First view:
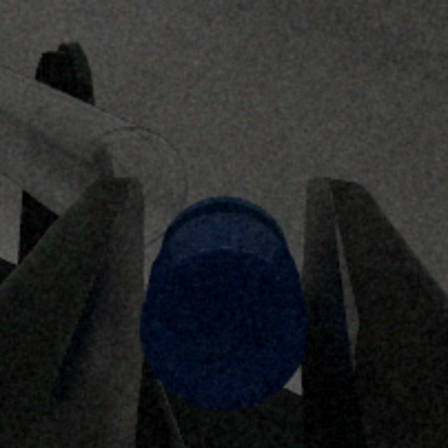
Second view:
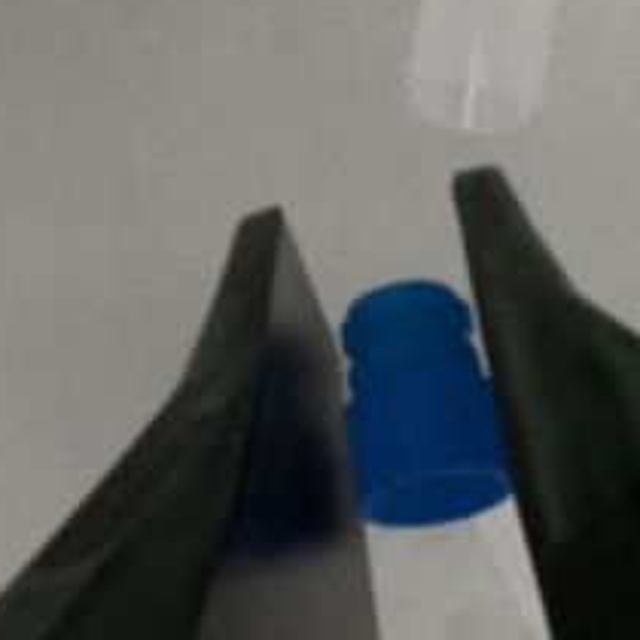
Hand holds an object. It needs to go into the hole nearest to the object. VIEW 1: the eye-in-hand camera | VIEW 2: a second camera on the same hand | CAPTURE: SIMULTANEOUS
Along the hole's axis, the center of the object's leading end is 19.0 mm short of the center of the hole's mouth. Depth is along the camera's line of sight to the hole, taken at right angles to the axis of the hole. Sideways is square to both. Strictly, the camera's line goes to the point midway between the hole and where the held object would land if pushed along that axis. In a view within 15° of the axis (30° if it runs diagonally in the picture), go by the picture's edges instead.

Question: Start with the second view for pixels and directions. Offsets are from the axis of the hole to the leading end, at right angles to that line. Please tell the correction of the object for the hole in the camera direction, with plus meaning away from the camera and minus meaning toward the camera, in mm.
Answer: +1 mm
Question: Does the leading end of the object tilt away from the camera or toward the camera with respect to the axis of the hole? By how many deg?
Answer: 13.3 degrees away
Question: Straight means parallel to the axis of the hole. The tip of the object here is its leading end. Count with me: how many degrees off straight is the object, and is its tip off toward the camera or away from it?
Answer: 13.3 degrees, away from the camera.
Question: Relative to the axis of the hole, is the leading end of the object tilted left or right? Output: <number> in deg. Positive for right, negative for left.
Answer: -18.6
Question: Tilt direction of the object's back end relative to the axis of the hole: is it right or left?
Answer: Right
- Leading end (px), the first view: [224, 251]
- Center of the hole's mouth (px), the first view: [129, 189]
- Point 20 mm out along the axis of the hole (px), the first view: [201, 231]
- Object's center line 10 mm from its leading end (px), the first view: [224, 296]
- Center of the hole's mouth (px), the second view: [471, 107]
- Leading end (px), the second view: [402, 306]
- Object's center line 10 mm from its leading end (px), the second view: [422, 418]
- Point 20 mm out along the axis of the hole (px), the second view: [434, 328]
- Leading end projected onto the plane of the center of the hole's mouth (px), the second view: [439, 96]
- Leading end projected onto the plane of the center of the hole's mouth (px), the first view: [153, 209]
